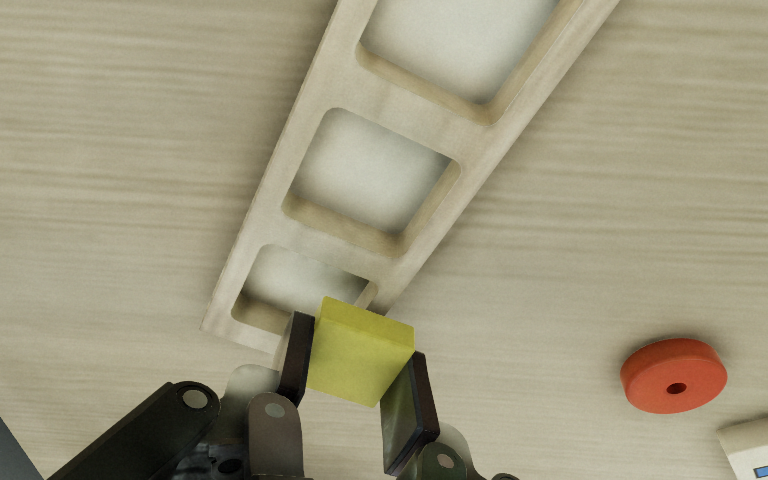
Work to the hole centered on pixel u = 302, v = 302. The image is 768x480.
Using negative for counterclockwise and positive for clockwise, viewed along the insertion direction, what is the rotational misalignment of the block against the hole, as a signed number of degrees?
-2°
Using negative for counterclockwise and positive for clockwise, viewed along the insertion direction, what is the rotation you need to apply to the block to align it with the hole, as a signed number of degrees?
+2°
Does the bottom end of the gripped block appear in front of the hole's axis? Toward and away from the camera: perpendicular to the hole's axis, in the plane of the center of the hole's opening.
No
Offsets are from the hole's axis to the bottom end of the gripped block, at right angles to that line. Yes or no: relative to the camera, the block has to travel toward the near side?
Yes
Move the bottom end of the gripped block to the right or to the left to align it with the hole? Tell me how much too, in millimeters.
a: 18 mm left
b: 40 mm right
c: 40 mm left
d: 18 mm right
a
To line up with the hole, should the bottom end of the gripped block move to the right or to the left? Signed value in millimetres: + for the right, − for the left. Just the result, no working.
-18
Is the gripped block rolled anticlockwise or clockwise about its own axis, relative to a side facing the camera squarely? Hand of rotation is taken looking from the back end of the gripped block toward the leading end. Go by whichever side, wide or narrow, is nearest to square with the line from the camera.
Clockwise
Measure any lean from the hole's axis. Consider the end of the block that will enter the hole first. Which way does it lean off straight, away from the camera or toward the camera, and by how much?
Away from the camera, 4°
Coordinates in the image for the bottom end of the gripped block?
(351, 341)
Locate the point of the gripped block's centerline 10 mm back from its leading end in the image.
(349, 365)
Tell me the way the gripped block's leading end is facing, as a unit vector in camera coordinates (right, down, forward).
[0.03, -0.58, 0.81]
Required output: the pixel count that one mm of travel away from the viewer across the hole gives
2.1
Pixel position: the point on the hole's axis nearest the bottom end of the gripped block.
(299, 319)
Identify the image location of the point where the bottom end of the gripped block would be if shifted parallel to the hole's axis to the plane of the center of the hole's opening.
(353, 324)
